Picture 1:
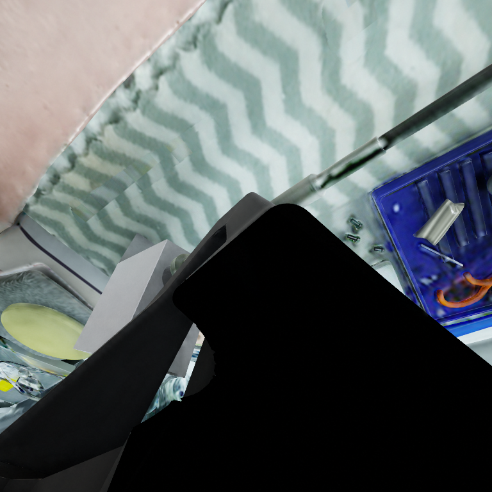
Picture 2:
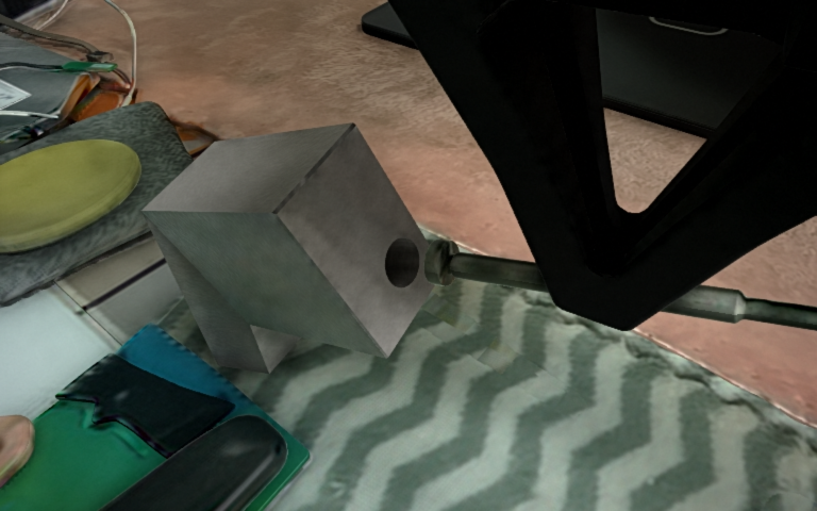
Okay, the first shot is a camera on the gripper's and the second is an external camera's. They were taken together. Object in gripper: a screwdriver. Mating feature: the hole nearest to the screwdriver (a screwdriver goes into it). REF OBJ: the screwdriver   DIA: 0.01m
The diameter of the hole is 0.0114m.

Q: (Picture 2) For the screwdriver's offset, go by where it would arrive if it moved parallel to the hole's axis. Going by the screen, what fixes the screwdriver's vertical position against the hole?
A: Bring it lower

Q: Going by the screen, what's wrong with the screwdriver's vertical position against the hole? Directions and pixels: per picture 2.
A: It's high

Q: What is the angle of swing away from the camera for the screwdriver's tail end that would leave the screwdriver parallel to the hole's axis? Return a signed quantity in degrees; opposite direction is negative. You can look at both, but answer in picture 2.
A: -9

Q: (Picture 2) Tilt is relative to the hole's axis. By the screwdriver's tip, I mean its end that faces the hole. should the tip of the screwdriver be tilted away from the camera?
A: yes

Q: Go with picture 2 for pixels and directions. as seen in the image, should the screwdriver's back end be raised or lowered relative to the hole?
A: it should be raised.

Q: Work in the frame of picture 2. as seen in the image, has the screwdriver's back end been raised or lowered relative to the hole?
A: it's been lowered.

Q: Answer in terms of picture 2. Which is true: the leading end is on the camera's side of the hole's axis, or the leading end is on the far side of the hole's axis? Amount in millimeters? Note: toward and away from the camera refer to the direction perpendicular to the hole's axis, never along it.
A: 2.4 mm to the far side

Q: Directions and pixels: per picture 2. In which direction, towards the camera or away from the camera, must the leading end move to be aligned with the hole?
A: towards

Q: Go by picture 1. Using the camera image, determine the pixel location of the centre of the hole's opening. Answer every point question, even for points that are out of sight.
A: (176, 278)

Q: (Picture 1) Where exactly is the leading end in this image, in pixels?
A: (181, 270)

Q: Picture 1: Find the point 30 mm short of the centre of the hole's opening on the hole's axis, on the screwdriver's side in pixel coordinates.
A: (224, 265)

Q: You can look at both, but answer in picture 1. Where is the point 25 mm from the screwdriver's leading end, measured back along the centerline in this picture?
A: (223, 244)

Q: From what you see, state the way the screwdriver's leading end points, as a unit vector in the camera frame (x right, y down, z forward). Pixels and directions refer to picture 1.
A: [-0.66, 0.38, 0.65]

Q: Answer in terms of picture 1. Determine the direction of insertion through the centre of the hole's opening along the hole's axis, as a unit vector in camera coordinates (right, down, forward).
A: [-0.68, 0.22, 0.70]

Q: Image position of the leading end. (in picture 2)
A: (433, 261)

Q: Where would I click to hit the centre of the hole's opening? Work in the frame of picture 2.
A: (402, 262)

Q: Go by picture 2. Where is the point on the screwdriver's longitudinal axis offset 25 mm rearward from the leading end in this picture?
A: (540, 277)

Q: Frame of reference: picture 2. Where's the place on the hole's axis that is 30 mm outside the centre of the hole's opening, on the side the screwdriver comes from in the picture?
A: (516, 273)

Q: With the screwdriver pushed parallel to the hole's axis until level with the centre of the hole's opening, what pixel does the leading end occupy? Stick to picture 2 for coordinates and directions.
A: (410, 259)

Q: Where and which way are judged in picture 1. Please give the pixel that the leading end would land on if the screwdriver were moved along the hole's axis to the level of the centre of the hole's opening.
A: (172, 273)
